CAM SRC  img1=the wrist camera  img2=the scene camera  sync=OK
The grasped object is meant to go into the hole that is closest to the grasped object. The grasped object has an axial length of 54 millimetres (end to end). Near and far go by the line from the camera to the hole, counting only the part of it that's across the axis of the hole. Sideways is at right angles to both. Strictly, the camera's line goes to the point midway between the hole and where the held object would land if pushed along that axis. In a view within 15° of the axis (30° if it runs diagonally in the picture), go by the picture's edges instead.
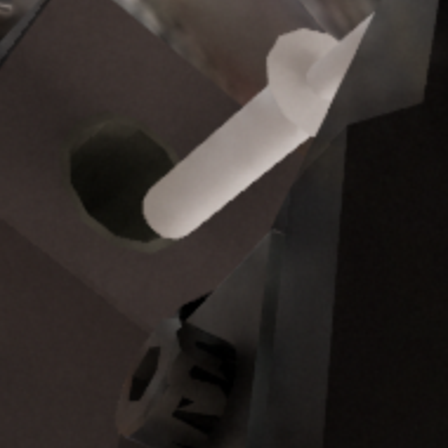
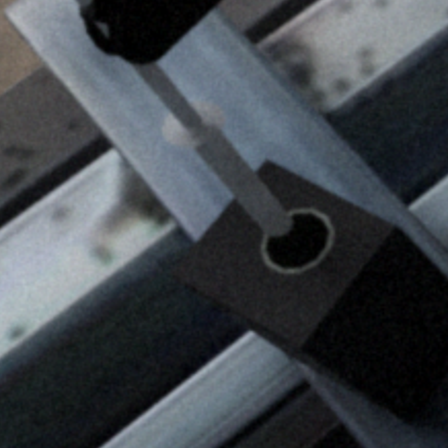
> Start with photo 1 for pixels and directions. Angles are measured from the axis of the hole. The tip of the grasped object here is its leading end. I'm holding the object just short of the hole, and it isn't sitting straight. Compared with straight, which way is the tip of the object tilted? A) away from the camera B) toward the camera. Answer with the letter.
A
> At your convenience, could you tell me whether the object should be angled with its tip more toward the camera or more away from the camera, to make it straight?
Toward
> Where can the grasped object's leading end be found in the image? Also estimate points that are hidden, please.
(169, 211)
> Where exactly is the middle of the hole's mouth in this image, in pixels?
(127, 180)
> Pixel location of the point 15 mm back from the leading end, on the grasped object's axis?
(258, 136)
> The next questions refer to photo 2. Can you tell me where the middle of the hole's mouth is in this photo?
(297, 240)
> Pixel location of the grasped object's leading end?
(278, 225)
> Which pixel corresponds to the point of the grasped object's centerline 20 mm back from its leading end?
(210, 143)
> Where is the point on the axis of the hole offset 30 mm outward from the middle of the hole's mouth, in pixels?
(165, 128)
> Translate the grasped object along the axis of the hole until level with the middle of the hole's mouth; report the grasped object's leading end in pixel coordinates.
(281, 228)
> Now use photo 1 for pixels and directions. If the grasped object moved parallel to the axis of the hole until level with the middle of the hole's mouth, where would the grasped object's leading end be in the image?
(163, 216)
